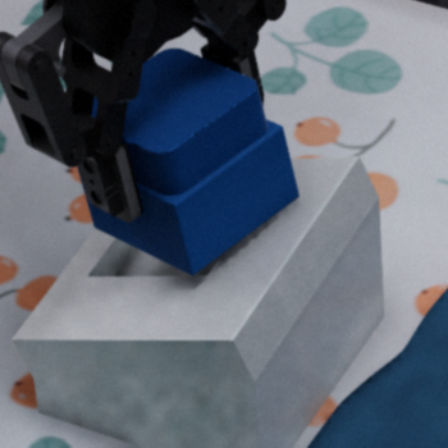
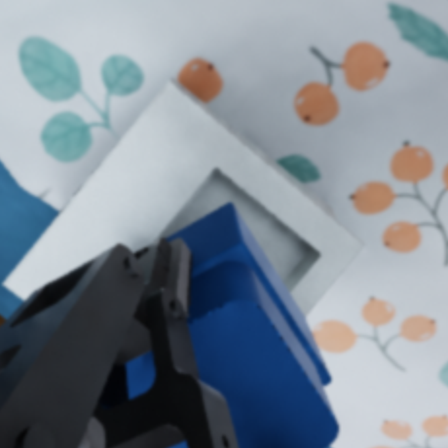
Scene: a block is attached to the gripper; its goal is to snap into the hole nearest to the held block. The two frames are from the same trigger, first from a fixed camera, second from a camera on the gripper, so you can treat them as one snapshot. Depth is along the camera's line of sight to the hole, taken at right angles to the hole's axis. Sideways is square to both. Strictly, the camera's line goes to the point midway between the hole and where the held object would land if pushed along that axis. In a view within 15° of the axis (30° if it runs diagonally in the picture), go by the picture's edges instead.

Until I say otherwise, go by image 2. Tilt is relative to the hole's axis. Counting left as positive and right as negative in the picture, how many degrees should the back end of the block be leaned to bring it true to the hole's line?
-9°
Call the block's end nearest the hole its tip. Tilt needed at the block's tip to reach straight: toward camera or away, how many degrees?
Away, 8°
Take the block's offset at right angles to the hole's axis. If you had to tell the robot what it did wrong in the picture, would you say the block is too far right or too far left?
I'd say it's too far left.
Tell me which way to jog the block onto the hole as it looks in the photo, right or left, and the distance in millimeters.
Right, 13 millimeters
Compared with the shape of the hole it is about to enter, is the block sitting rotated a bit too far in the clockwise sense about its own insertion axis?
Yes
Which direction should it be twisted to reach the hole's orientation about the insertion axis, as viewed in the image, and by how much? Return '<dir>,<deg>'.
counterclockwise,18
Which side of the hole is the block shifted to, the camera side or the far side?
The far side, 4 mm.
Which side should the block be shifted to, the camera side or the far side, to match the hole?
The camera side, 4 mm.
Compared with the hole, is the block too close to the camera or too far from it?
Too far
